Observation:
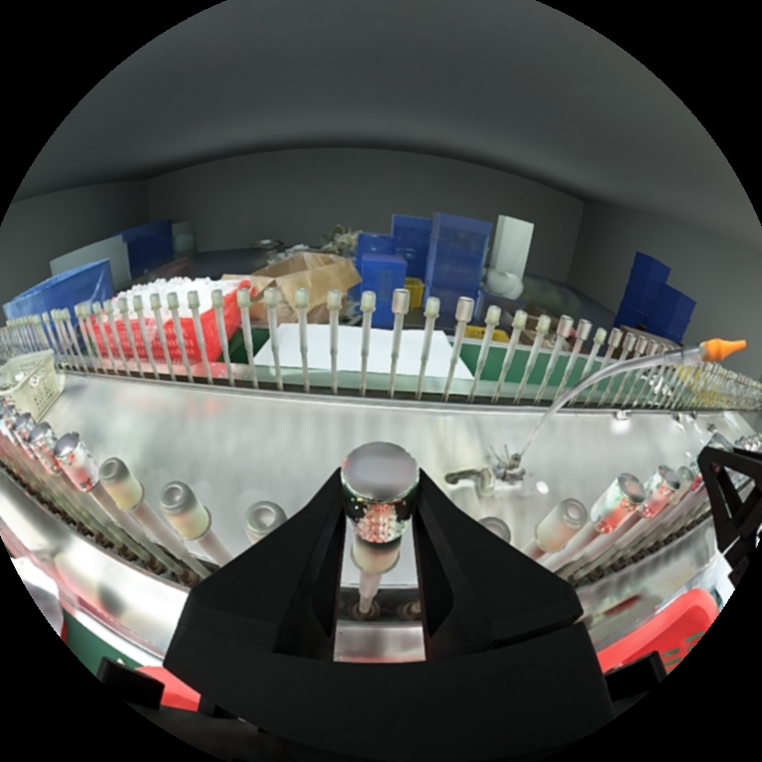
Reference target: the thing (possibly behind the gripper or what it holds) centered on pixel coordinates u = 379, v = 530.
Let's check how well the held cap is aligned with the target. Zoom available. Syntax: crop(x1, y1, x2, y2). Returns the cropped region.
crop(330, 440, 470, 580)
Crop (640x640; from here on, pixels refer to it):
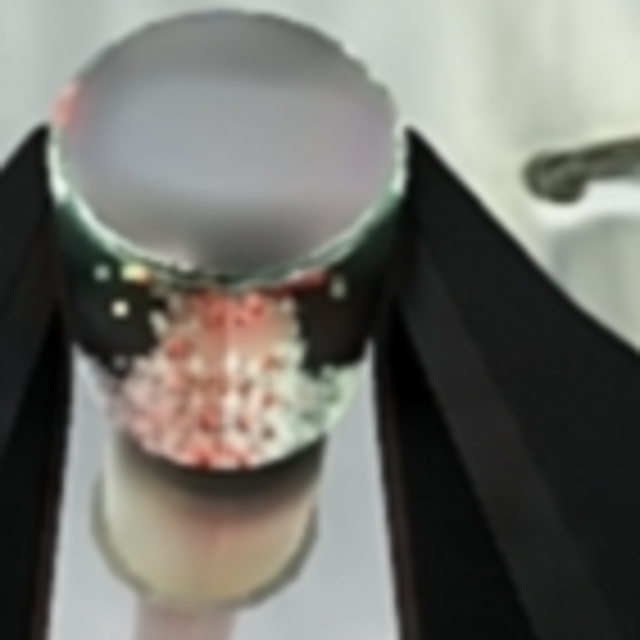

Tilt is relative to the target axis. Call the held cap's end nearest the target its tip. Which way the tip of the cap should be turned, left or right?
It should be turned to the left.

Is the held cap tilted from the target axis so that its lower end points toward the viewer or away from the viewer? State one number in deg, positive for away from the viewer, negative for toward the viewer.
1

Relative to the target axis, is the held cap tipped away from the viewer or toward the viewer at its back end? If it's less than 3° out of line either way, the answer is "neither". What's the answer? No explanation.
neither

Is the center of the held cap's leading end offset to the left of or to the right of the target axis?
Left

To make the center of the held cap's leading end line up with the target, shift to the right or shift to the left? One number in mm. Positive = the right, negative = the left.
1.3

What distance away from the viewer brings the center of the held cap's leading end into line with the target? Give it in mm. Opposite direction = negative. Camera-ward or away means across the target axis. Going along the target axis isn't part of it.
-4.6

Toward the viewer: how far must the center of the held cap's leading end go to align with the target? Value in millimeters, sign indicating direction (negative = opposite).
4.6

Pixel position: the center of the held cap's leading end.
[222, 340]

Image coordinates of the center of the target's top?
[223, 412]

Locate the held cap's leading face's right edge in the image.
[365, 358]

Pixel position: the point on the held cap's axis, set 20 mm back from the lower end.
[225, 224]

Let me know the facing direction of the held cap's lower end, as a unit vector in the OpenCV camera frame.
[-0.02, 0.81, 0.58]

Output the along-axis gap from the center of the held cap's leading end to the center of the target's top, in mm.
5.6

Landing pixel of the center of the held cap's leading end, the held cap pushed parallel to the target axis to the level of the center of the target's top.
[217, 368]

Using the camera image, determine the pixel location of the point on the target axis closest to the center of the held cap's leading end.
[228, 386]
